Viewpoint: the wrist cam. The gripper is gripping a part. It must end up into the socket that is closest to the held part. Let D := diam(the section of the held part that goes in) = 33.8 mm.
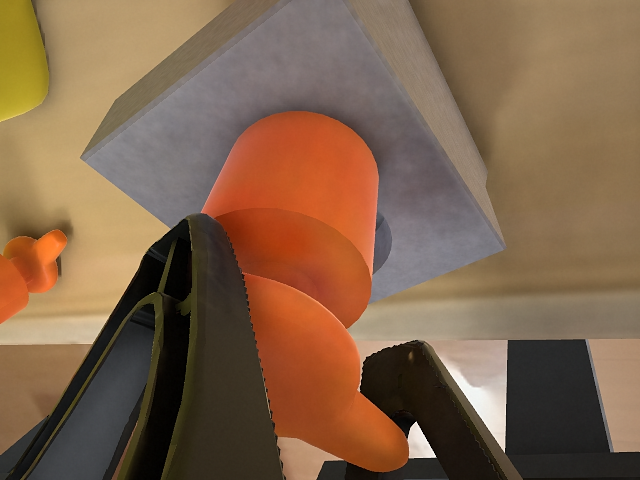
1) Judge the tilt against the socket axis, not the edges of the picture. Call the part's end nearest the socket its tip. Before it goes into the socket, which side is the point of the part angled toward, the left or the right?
It's angled toward the right.
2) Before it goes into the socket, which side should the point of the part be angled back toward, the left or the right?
It should be angled back toward the left.
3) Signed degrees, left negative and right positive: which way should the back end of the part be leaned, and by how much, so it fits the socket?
+3.9°
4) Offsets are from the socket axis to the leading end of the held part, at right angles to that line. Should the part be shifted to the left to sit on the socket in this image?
No
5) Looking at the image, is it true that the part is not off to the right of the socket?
Yes
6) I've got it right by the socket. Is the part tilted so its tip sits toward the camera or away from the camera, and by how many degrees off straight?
Tip away from the camera, 4.9°
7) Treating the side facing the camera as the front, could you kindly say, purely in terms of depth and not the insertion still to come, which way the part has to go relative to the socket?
Toward the back
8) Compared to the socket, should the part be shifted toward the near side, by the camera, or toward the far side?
Toward the far side, 22.4 mm.
